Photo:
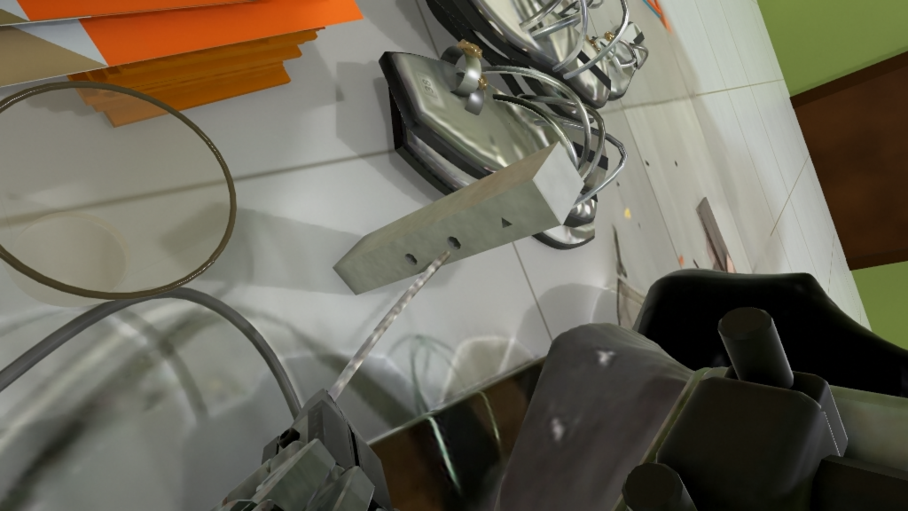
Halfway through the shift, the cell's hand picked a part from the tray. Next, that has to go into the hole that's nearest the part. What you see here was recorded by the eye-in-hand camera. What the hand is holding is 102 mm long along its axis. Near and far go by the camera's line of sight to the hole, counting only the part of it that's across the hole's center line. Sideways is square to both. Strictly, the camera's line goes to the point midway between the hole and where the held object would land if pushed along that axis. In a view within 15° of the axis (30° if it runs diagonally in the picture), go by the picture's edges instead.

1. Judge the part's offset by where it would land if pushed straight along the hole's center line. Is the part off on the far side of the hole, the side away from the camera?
No

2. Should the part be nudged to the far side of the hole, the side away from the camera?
Yes
